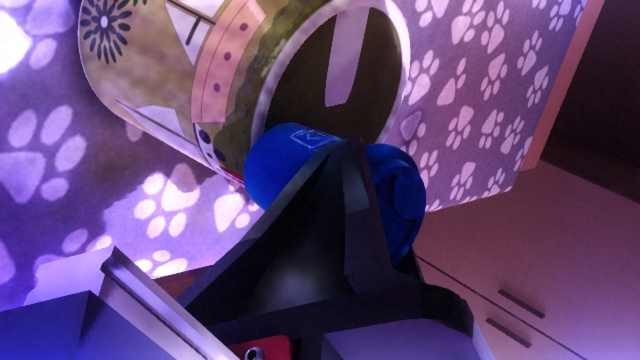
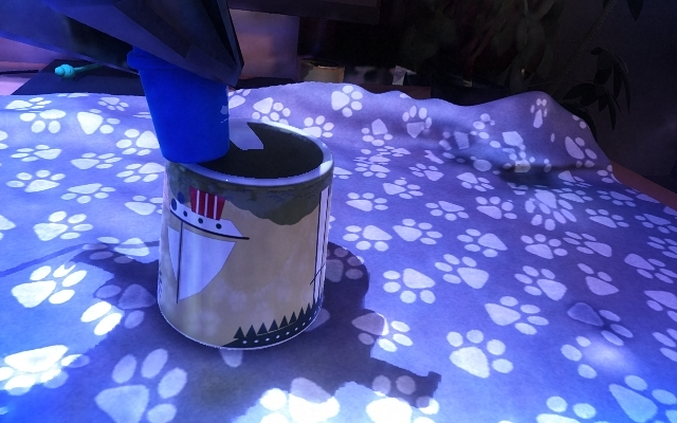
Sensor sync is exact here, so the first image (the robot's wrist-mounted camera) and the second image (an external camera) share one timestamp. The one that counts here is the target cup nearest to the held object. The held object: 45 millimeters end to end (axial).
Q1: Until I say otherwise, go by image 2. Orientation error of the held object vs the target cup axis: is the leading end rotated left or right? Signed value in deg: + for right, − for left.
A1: 8

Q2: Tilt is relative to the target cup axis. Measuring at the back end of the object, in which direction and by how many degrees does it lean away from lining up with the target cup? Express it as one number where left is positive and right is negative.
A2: +8°

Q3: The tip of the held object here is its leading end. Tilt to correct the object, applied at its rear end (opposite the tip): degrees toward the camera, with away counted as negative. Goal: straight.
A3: 3°

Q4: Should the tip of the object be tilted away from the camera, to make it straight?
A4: Yes

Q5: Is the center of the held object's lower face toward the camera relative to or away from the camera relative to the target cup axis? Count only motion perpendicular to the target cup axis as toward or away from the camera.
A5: toward

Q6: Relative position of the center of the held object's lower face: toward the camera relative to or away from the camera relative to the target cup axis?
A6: toward
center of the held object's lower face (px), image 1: x=278, y=164
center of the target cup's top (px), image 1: x=337, y=104
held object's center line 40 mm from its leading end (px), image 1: x=370, y=217
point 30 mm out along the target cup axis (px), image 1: x=410, y=140
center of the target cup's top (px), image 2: x=252, y=148
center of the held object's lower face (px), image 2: x=196, y=152
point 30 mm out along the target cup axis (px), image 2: x=255, y=83
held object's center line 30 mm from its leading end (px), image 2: x=185, y=79
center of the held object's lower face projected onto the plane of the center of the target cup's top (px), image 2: x=196, y=162
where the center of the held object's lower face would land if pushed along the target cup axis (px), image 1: x=268, y=158

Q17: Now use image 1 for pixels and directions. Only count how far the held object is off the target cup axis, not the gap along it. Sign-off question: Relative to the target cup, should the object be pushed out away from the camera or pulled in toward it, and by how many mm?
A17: Out away from the camera, 18 mm
